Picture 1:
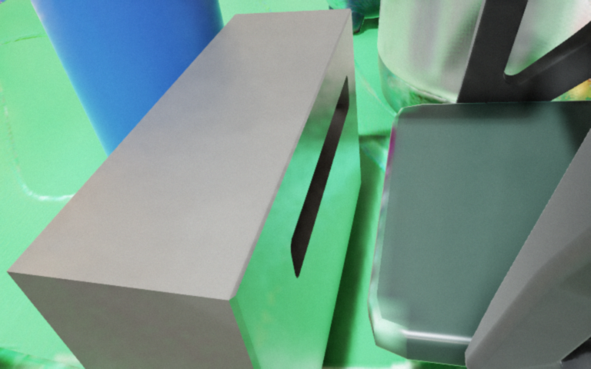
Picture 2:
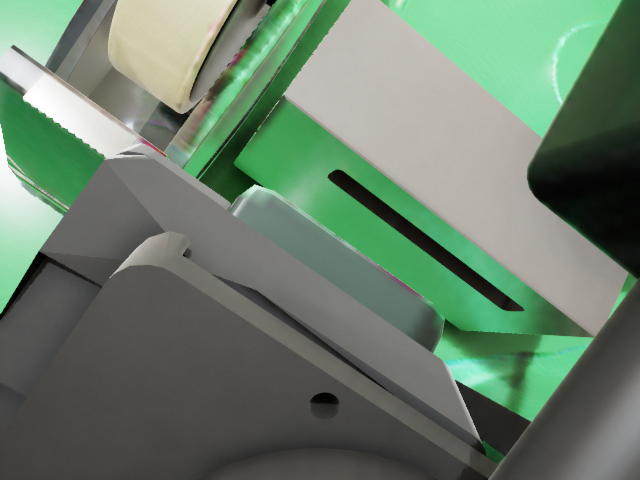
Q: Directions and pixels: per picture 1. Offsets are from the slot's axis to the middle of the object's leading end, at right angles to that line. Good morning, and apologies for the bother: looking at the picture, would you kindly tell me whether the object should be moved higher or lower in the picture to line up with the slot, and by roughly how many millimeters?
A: Higher, by 11.0 mm
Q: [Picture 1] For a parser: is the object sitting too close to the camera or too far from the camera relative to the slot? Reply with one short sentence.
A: It is too close to the camera.
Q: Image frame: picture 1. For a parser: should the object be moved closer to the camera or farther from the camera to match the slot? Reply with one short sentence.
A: It should be moved farther from the camera.
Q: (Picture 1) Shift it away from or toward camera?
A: Away
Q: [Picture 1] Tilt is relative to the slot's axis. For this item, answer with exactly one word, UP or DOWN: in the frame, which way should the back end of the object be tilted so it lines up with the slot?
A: DOWN
